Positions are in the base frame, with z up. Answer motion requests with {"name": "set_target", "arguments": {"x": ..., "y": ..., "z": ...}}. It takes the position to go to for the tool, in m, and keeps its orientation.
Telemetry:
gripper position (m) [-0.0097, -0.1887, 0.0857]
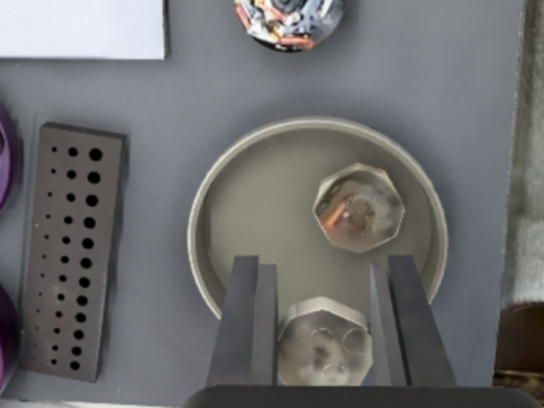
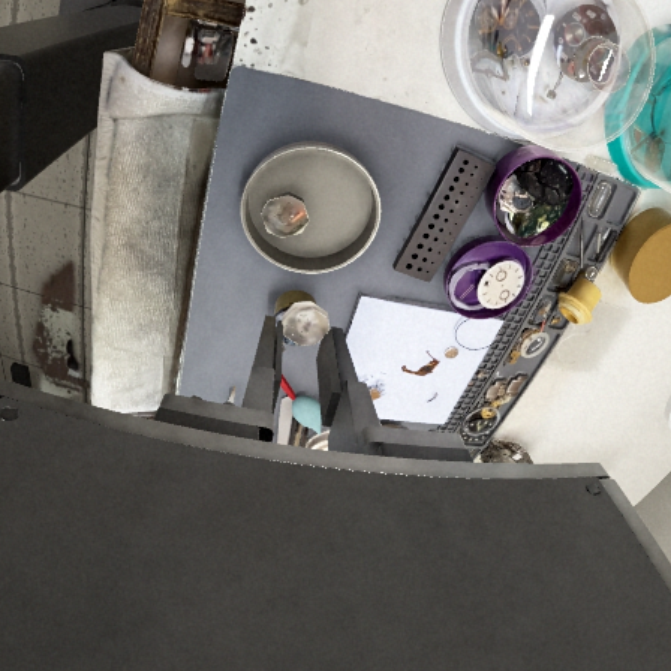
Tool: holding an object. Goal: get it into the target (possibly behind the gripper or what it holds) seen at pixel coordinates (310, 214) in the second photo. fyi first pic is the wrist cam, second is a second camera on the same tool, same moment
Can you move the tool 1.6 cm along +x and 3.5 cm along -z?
{"name": "set_target", "arguments": {"x": 0.0063, "y": -0.1887, "z": 0.0507}}
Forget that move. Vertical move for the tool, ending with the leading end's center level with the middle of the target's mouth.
{"name": "set_target", "arguments": {"x": -0.0097, "y": -0.1887, "z": 0.0168}}
